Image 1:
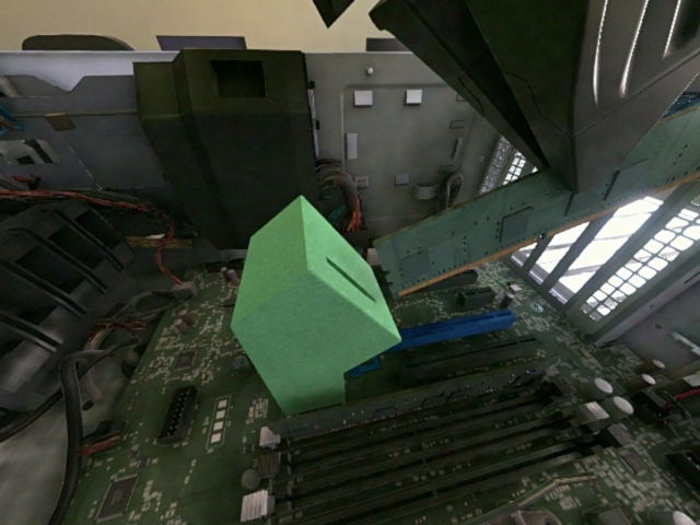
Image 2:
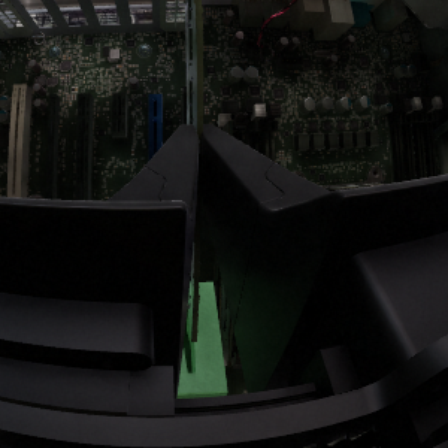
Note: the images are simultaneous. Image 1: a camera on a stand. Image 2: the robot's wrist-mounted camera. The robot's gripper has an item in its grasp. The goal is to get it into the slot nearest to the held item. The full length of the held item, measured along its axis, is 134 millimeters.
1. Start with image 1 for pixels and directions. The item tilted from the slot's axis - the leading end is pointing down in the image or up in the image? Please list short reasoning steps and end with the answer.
Leading end at (384, 273)
50 mm back along its center line: (519, 218)
If it were straight, that would be at (521, 185)
The difference has a component of 29.5 px down in the image
At about 3.14 px/mm, that's 29.5 / 3.14 = 9.4 mm
Its back end leans asin(9.4 / 50) = 11° that way, so its leading end points up in the image
So: up
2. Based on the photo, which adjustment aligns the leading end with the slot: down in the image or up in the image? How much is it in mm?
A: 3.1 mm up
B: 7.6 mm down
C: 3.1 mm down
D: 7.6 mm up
A
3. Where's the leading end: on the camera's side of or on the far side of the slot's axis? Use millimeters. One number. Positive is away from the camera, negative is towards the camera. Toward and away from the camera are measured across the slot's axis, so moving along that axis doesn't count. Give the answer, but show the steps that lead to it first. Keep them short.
Image 1: leading end at (384, 273), slot at (354, 283)
Image 2: leading end at (191, 315), slot at (188, 337)
Let g be the gap along the axis, d the offset away from image 1's camera, and s the offset downward in image 1
s ≈ 3.1 mm
In image 1 it looks 10.9 mm out along the axis: 0.96 g + 0.28 d - 0.01 s = 10.9
In image 2 it looks 0.0 mm across the axis (right is positive): -0.78 d + 0.62 s = 0.0
Solving: g = 10.7 mm, d = 2.5 mm
So: 2.5
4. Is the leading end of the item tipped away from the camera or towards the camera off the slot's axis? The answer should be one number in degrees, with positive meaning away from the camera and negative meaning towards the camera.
-12
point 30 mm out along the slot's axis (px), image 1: (427, 235)
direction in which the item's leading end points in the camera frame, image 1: [-0.92, 0.38, 0.07]
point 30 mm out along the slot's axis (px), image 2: (193, 292)
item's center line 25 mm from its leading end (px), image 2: (193, 261)
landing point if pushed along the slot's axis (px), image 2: (189, 329)
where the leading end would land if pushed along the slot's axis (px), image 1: (360, 289)
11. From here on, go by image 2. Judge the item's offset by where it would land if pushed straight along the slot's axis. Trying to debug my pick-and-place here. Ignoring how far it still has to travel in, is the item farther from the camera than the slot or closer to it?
Farther
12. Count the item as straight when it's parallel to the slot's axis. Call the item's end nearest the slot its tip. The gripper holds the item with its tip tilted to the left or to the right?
The tip is tilted to the right.
